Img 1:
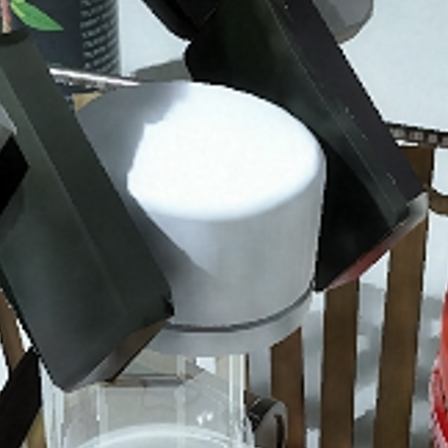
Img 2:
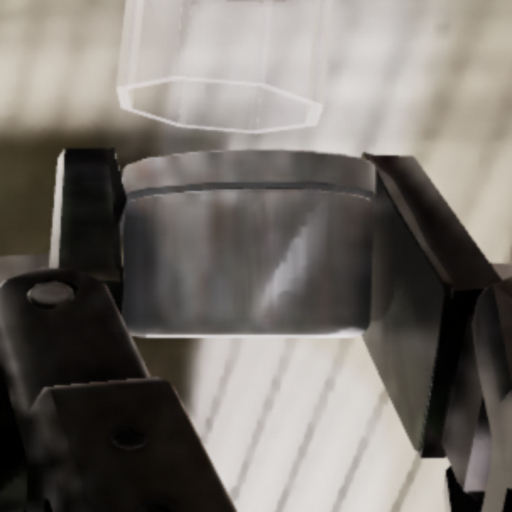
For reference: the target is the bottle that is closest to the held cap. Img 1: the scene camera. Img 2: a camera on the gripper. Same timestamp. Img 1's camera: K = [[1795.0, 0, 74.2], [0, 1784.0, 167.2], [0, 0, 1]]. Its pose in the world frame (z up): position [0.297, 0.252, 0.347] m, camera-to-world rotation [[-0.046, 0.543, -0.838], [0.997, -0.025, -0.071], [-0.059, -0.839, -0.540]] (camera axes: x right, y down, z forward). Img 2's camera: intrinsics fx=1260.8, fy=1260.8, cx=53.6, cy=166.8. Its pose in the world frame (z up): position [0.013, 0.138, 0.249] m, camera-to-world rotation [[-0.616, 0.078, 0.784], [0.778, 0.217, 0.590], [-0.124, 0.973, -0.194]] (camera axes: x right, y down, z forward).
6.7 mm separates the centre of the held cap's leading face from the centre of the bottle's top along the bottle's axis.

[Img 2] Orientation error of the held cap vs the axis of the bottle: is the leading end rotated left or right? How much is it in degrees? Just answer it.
7° left
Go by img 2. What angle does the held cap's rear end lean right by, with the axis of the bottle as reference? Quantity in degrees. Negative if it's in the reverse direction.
7
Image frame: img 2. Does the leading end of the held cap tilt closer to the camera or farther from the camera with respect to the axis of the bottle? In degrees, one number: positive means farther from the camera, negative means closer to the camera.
-4
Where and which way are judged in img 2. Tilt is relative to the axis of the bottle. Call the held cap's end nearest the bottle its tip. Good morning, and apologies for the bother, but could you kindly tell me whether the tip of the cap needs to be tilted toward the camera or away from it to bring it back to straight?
Away
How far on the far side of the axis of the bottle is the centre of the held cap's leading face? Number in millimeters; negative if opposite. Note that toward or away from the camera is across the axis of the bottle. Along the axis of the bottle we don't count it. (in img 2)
2.7
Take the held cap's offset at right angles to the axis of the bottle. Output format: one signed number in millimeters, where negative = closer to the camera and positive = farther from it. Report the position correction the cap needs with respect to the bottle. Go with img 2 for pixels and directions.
-2.7
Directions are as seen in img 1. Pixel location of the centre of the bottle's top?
[143, 330]
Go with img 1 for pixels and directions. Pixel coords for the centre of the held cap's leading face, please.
[181, 281]
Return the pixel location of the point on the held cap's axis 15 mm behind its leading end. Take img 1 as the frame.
[193, 176]
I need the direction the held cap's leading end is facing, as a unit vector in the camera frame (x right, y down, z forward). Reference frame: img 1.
[-0.07, 0.85, 0.52]
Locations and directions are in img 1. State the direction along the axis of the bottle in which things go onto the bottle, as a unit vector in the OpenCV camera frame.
[0.06, 0.84, 0.54]
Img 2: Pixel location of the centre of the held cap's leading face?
[246, 168]
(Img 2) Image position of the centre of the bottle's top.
[218, 107]
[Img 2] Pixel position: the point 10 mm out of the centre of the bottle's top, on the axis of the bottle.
[210, 186]
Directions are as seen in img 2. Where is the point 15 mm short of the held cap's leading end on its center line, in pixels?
[248, 290]
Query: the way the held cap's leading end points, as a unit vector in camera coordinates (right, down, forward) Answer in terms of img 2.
[0.00, -0.99, 0.14]
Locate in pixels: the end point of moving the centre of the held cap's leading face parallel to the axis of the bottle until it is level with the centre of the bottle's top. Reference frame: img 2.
[251, 116]
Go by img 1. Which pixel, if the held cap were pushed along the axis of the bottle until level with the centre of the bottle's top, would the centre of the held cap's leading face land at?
[182, 324]
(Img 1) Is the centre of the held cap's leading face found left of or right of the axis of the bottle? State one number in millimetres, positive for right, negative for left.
4.9
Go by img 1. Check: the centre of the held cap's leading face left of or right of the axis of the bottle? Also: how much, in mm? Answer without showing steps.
4.9 mm right
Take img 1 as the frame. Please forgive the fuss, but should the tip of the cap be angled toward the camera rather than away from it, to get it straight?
No
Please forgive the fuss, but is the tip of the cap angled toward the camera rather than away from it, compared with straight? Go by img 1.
Yes
